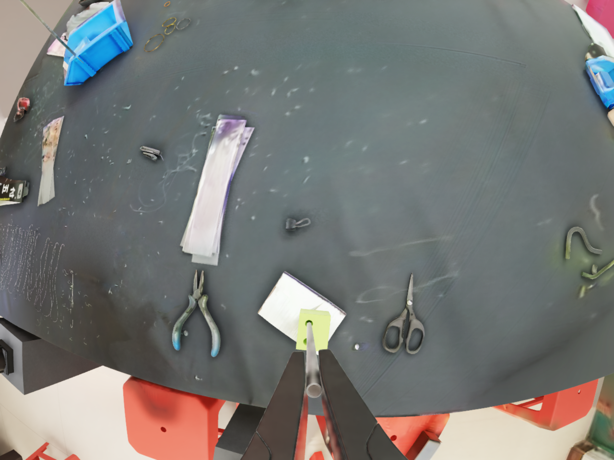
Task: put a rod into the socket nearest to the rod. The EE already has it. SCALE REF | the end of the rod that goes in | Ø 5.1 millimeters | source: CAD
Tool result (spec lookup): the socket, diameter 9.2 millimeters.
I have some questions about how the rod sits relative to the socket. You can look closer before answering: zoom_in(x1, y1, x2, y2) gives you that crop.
zoom_in(260, 290, 360, 390)
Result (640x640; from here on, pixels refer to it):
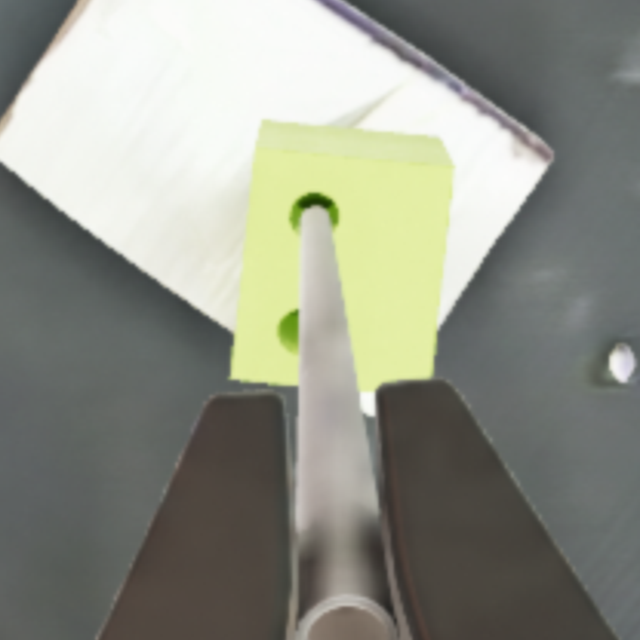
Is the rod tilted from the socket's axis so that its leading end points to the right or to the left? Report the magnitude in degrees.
0 deg
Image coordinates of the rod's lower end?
(315, 220)
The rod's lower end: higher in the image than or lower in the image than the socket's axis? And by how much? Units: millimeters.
3.9 mm higher
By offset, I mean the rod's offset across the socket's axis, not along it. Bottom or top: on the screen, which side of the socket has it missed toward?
top
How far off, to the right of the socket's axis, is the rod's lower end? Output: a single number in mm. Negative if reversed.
0.2
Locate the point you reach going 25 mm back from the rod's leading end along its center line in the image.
(316, 234)
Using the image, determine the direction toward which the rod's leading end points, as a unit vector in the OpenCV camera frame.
[0.00, 0.23, 0.97]
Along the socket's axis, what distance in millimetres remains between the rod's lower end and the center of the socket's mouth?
Can't tell exactly when looking along the axis: roughly 14 to 50 mm. A look from the side would help.
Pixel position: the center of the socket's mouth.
(314, 217)
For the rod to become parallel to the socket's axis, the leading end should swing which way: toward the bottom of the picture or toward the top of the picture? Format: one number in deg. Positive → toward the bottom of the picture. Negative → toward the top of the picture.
-5
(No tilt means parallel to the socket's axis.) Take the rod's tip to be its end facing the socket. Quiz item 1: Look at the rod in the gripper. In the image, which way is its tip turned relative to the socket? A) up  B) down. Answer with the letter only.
B
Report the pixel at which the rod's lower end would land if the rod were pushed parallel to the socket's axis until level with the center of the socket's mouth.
(315, 196)
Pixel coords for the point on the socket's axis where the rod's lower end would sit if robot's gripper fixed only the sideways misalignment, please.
(314, 243)
